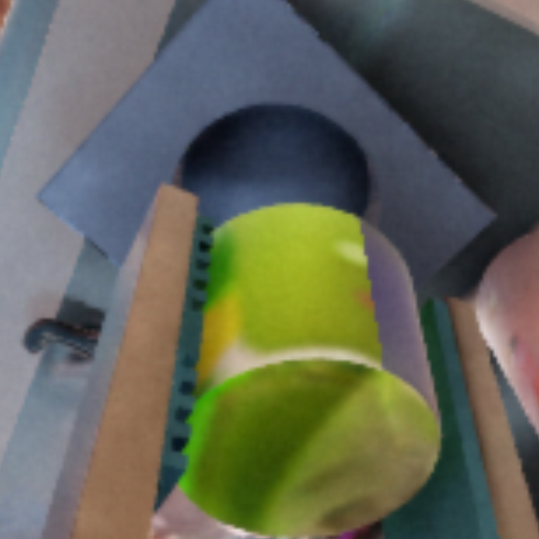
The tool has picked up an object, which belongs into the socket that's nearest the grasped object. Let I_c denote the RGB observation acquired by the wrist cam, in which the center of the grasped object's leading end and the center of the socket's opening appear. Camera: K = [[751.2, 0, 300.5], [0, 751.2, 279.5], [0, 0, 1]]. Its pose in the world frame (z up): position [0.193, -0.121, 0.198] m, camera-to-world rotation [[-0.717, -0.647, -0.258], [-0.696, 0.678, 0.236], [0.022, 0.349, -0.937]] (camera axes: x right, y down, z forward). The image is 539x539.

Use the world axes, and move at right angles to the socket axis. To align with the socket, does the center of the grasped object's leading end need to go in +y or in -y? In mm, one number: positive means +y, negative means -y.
-3
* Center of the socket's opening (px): [274, 210]
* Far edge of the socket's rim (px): [275, 308]
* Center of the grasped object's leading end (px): [293, 304]
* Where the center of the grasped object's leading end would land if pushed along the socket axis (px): [291, 246]
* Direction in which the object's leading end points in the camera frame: [-0.06, -0.59, 0.80]
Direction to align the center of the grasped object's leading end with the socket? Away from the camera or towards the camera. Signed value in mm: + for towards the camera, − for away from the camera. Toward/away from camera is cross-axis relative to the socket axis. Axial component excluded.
8
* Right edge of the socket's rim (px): [380, 211]
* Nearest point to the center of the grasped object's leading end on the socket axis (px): [272, 261]
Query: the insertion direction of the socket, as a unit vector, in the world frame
[0.00, 0.00, -1.00]
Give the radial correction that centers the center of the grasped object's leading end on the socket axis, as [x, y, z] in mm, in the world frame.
[7.8, -3.3, 0.0]
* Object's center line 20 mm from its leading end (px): [300, 386]
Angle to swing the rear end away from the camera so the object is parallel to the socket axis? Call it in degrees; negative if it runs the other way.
-16
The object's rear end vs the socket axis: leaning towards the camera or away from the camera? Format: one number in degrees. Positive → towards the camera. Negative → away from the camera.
-16
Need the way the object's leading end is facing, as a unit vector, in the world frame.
[0.22, -0.17, -0.96]
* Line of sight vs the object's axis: 38°
